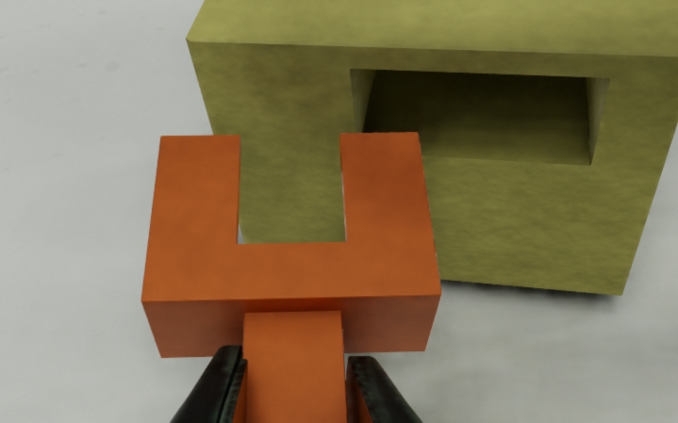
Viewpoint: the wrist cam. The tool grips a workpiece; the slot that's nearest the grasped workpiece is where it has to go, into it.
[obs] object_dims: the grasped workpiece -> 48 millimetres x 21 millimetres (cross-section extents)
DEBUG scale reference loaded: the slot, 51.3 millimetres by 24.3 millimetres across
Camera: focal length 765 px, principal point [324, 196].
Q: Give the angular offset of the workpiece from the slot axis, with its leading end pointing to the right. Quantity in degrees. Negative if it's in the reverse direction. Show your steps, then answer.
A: Leading end at [291, 168]
50 mm back along its center line: [294, 414]
If it were straight, that would be at [222, 399]
The difference has a component of 71.9 px to the right
At about 6.37 px/mm, that's 71.9 / 6.37 = 11.3 mm
Its back end leans asin(11.3 / 50) = 13° that way, so its leading end points to the left
Final answer: -13
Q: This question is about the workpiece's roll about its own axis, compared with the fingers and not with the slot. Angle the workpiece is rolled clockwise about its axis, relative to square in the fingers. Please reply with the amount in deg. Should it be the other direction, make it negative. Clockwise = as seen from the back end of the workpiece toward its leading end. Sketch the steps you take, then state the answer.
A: Across its leading end, its midline runs from [168, 170] to [412, 166]
Square in the fingers, that would run from [168, 169] to [411, 167]
So it's rolled about 1° anticlockwise
Final answer: -1
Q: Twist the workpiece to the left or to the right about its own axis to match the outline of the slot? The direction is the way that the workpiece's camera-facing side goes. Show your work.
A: Across its leading end, its midline runs from [168, 170] to [412, 166]
Matched to the slot, that would run from [171, 180] to [412, 156]
So it's rolled about 7° to the right
Final answer: Left
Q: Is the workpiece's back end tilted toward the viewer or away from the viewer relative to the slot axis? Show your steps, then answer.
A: If it were straight, the workpiece would be seen about 48° from end-on
It's seen about 51° from end-on
Its back end leans 51 - 48 = 3° away from the viewer, so its leading end points toward the viewer
Final answer: Away
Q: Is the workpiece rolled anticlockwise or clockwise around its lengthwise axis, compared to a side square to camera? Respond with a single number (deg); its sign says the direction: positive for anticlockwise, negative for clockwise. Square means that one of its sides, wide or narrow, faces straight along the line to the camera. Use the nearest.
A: 0
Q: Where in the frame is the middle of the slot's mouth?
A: [473, 118]
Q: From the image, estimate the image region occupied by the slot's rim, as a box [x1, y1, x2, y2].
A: [349, 68, 610, 165]
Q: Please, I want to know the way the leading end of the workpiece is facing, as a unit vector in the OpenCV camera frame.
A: [-0.04, -0.80, 0.60]
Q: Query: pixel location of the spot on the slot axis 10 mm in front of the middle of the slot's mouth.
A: [470, 151]
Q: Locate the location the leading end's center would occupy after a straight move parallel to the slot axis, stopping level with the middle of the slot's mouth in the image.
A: [313, 94]
